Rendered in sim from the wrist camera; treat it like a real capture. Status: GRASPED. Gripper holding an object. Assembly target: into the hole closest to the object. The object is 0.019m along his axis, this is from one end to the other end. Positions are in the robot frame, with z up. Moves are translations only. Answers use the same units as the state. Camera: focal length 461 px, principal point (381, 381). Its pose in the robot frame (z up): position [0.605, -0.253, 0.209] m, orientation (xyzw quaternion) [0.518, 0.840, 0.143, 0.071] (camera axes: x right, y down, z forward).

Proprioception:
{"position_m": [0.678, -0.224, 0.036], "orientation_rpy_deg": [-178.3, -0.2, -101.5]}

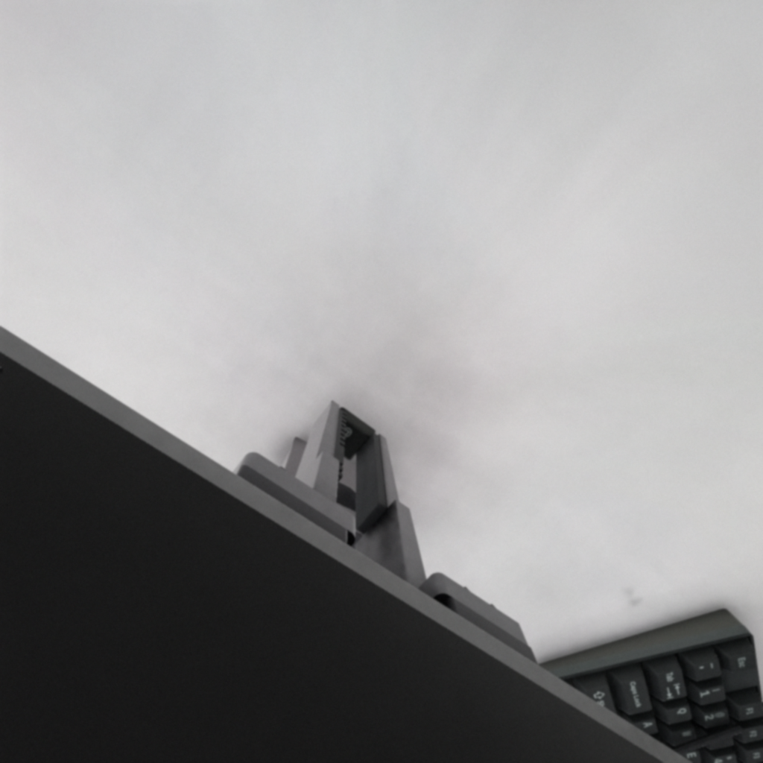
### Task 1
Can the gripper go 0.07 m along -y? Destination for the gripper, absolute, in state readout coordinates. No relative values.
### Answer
[0.678, -0.294, 0.036]
